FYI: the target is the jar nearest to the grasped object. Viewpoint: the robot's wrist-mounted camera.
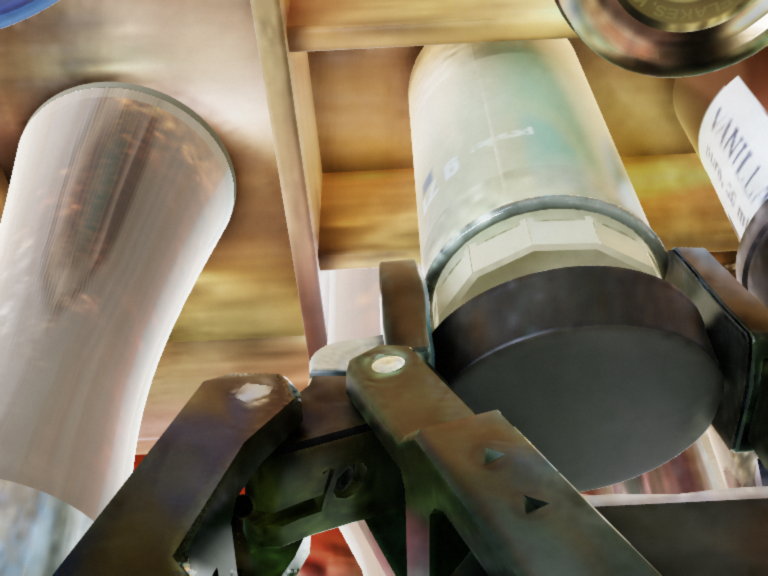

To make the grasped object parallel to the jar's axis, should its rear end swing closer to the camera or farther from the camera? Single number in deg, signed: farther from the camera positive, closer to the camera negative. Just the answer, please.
-8
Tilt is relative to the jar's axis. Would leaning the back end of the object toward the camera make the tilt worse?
No
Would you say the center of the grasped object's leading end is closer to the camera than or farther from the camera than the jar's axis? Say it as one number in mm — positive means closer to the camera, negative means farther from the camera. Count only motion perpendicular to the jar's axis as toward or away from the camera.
2.6
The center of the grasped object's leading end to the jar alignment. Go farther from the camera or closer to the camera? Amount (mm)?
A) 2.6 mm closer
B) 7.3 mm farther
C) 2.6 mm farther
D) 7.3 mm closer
C
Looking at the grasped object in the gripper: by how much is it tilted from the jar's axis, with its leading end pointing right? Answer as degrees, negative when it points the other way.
0
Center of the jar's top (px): (553, 336)
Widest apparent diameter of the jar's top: 239 px
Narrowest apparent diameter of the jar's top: 170 px
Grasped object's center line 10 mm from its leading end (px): (570, 412)
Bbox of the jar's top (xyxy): [437, 242, 672, 415]
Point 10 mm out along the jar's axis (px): (562, 374)
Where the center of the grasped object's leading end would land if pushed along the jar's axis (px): (549, 326)
